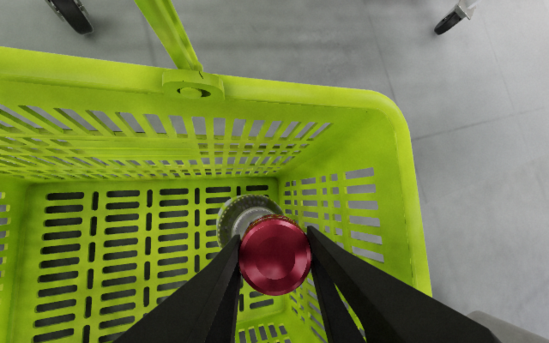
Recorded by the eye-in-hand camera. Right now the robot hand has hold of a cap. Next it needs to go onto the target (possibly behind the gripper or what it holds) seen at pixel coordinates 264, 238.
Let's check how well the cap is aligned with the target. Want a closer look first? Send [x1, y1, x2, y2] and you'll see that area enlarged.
[220, 200, 320, 300]
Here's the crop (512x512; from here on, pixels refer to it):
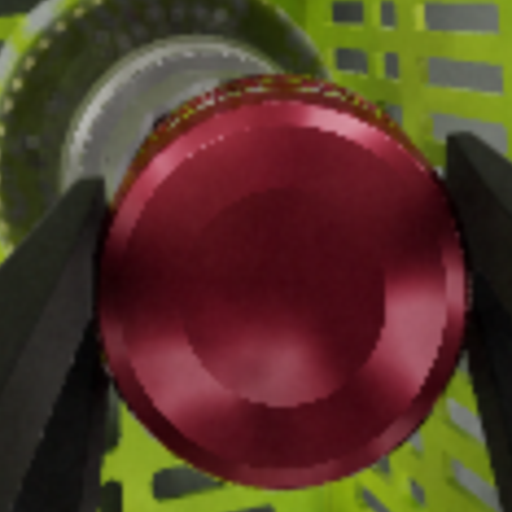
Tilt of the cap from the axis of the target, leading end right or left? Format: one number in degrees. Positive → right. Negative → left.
+15
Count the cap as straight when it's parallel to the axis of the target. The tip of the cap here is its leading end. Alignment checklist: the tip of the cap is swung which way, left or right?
right
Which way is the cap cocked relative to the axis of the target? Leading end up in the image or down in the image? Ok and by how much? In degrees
Up, 1°
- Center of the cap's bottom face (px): [277, 240]
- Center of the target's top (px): [229, 197]
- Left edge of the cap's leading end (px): [111, 241]
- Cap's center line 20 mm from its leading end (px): [284, 296]
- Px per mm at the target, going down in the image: 7.4
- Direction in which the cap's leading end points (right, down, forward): [-0.04, 0.12, 0.99]
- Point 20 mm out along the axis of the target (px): [270, 230]
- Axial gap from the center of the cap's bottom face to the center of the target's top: 23 mm
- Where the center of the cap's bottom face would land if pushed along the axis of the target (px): [229, 200]
